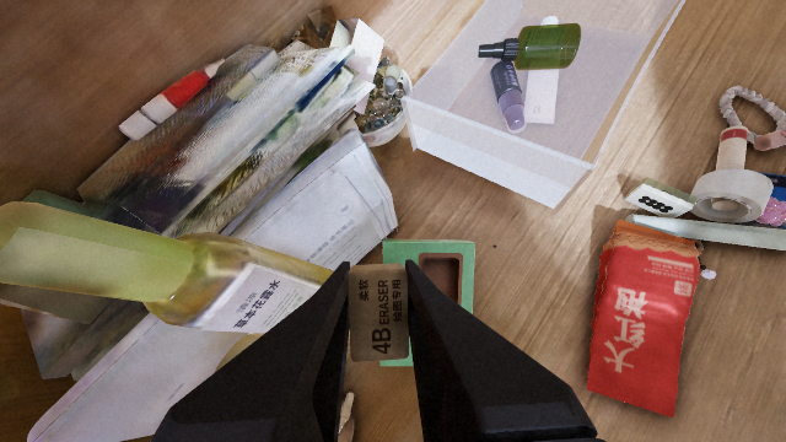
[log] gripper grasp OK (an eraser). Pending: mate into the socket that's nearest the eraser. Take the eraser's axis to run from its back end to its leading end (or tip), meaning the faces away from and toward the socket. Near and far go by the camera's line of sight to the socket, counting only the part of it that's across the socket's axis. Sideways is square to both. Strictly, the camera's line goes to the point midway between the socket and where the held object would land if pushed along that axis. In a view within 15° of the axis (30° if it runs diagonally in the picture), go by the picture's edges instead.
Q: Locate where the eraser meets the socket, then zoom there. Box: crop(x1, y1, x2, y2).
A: crop(260, 170, 500, 410)
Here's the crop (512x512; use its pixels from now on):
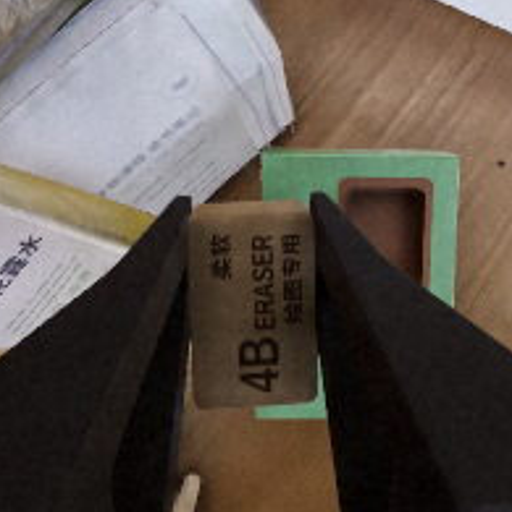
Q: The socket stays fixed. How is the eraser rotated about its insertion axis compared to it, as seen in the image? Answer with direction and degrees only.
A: counterclockwise 3 degrees
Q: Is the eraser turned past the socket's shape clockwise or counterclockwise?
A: counterclockwise
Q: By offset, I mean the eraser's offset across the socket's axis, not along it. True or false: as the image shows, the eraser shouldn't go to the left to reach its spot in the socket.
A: True
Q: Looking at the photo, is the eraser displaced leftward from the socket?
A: Yes
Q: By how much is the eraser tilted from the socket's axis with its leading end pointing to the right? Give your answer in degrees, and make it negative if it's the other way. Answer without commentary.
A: -1
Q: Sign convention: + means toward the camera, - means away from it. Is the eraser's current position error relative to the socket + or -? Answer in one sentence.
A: The error is +.
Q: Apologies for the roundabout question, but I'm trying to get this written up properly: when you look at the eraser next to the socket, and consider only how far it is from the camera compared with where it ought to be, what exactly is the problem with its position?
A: It's too close to the camera
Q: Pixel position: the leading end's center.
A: [253, 287]
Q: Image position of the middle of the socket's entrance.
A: [383, 250]
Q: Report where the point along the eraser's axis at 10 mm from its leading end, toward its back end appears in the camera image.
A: [253, 306]
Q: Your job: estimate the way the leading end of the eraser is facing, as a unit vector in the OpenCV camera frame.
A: [-0.06, -0.05, 1.00]
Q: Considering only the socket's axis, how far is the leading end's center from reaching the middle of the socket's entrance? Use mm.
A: 54.7 mm
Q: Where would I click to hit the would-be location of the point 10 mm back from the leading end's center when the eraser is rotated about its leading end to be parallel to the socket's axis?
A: [252, 306]
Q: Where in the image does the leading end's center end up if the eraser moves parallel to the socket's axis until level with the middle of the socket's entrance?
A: [254, 223]
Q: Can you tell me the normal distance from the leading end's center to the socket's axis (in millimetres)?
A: 42.1
